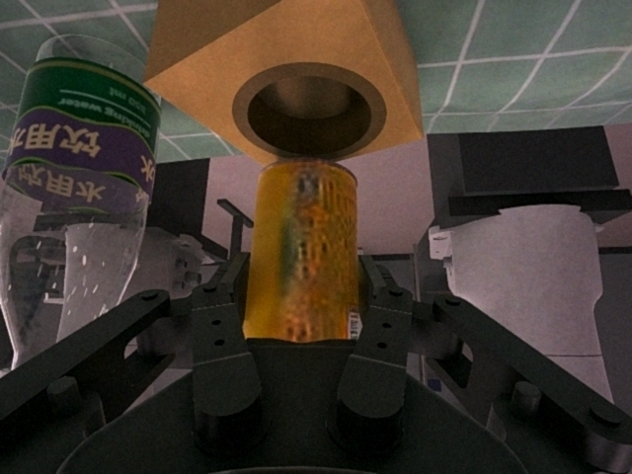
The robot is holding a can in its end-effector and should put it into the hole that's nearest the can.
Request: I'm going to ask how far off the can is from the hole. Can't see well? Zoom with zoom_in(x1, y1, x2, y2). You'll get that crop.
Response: zoom_in(140, 20, 520, 400)
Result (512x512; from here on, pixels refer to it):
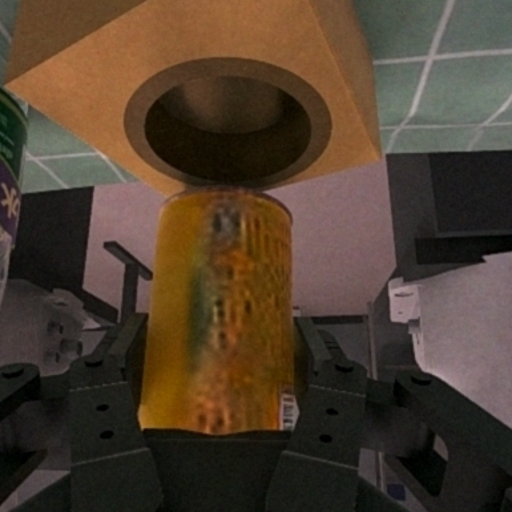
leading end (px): (225, 219)
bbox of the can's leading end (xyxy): [158, 184, 292, 246]
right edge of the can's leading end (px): (292, 222)
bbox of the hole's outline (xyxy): [144, 75, 311, 181]
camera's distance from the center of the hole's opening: 14.9 cm
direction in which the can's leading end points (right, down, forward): [0.03, -0.96, 0.29]
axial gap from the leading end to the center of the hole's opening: 16.0 mm
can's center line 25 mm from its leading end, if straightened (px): (224, 283)
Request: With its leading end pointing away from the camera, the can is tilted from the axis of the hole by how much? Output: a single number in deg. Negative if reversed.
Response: 0.7
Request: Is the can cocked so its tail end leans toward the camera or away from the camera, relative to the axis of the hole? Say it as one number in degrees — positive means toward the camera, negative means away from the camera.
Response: 0.7
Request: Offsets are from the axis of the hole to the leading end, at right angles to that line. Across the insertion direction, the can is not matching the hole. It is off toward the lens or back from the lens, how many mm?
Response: Back from the lens, 27.1 mm.
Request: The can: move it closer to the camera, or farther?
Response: Closer
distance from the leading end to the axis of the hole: 27.1 mm
